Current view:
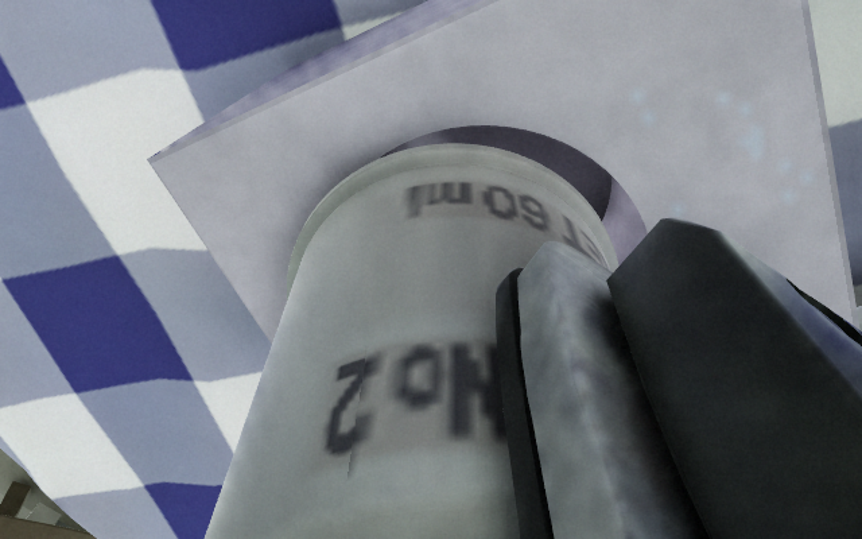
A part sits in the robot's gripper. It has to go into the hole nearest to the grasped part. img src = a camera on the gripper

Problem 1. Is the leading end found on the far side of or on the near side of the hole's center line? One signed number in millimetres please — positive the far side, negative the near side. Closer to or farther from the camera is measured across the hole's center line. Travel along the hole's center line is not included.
0.4
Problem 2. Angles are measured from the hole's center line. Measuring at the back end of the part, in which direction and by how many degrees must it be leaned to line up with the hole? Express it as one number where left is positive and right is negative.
+5°
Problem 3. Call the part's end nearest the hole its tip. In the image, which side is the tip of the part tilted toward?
Left
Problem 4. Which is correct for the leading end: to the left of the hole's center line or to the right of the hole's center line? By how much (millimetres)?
left, 4.0 mm
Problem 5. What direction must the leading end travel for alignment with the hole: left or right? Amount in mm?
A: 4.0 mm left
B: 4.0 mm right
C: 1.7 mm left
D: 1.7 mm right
B
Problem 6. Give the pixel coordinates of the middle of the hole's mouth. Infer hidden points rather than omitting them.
(482, 288)
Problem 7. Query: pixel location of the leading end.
(452, 299)
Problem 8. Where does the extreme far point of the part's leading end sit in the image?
(440, 420)
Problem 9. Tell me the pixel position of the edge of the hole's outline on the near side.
(502, 126)
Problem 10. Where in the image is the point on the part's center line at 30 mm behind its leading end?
(455, 465)
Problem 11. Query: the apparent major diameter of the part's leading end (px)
327 px
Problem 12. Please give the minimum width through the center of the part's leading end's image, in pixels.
276 px
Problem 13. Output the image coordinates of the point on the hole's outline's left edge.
(320, 270)
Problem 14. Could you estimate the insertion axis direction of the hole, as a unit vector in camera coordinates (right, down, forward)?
[0.11, -0.49, 0.87]
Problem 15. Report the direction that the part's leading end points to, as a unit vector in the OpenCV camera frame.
[0.02, -0.50, 0.87]
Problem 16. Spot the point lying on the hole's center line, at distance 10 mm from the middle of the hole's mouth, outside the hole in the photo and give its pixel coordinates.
(479, 327)
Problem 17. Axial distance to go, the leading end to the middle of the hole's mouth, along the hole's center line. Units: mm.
3.3 mm
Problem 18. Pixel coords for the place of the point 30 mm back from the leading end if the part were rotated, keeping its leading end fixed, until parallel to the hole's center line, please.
(428, 462)
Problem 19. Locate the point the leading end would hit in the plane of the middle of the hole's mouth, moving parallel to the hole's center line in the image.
(454, 287)
